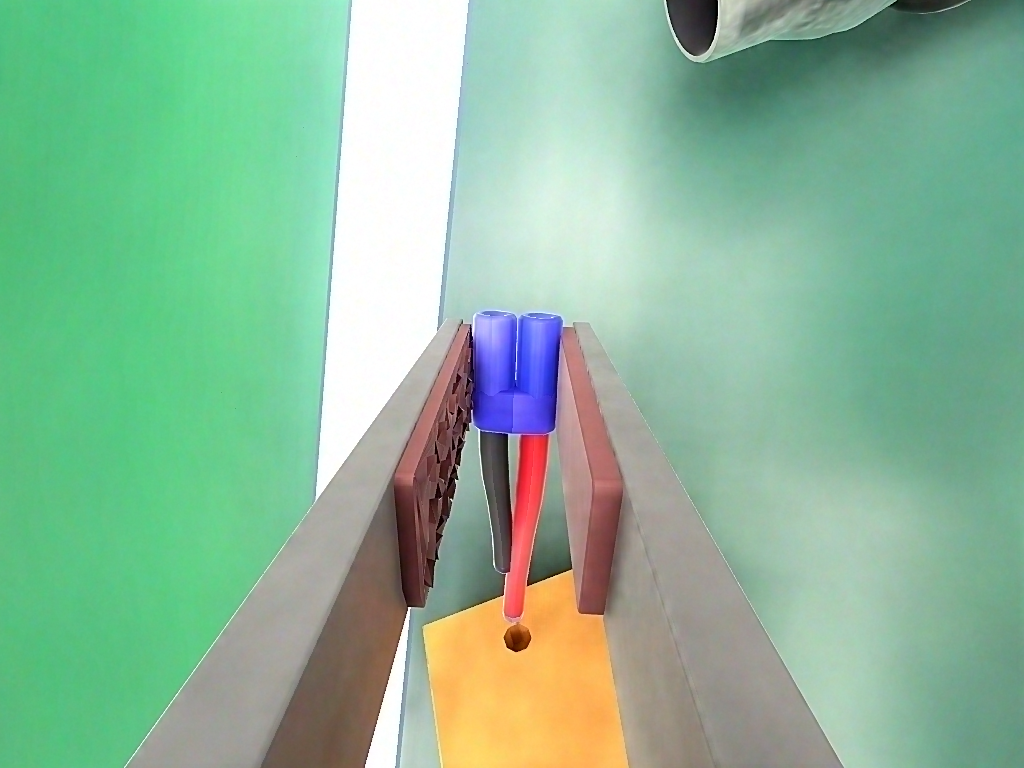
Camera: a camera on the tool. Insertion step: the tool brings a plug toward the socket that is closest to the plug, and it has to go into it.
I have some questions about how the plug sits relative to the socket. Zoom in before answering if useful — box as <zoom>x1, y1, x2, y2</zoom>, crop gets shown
<zoom>440, 520, 610, 690</zoom>
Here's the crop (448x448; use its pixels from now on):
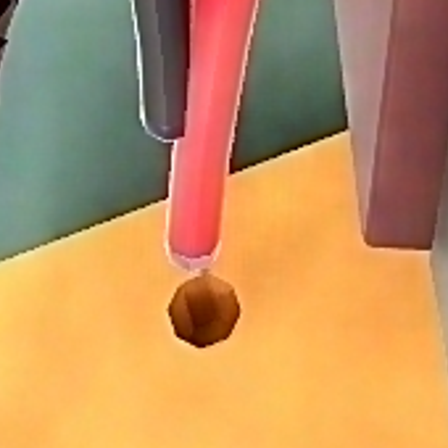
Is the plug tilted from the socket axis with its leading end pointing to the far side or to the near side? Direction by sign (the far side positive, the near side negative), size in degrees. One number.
-14
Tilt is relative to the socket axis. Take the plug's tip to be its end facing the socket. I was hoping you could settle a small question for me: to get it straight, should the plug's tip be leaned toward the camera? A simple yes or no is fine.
No
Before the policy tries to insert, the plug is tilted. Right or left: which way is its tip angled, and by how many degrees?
Left, 15 degrees
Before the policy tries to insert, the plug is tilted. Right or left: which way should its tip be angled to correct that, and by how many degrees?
Right, 15 degrees
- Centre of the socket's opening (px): [204, 310]
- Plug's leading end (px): [191, 262]
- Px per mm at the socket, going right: 9.9
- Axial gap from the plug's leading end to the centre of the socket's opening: 10.2 mm
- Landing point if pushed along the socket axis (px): [206, 312]
